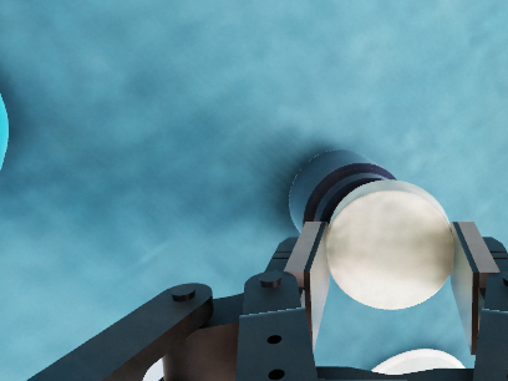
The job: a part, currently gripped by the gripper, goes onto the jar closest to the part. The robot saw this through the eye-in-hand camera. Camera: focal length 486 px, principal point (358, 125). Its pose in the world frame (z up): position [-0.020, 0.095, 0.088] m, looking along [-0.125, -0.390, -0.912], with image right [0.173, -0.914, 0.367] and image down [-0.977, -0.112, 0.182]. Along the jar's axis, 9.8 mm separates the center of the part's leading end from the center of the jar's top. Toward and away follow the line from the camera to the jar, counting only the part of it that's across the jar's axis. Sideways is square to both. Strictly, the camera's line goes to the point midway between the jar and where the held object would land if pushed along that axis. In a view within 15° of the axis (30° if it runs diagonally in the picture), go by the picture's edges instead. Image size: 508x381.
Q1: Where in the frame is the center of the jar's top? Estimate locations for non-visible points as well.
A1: (368, 228)
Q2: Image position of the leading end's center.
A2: (389, 237)
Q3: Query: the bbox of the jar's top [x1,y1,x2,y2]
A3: [321, 179, 413, 275]
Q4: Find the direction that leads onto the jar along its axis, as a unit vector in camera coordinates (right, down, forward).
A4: [-0.37, -0.18, 0.91]
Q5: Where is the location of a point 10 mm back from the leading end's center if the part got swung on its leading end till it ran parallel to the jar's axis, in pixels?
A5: (403, 250)
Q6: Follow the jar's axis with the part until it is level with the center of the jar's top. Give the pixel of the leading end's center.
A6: (377, 226)
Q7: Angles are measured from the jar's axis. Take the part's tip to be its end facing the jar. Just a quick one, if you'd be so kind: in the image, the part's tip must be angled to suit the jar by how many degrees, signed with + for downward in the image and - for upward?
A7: +19°
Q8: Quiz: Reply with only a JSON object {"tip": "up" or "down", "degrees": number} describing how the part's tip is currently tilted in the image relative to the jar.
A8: {"tip": "up", "degrees": 19}
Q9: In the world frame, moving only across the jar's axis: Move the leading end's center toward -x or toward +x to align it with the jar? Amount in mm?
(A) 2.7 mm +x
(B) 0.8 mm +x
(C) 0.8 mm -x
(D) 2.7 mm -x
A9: C
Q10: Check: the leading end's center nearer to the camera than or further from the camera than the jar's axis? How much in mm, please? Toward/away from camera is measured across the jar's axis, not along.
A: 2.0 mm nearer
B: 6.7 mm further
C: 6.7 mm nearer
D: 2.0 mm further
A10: D
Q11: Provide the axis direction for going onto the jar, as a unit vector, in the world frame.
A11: [0.00, 0.00, -1.00]
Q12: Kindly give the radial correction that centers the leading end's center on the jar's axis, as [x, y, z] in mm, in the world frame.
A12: [-0.8, 3.1, 0.0]
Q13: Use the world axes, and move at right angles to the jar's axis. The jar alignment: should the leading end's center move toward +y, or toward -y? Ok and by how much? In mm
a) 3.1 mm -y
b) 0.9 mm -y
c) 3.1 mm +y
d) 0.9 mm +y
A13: c
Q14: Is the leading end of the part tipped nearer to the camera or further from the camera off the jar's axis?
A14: further
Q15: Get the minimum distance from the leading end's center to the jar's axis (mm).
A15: 3.2 mm
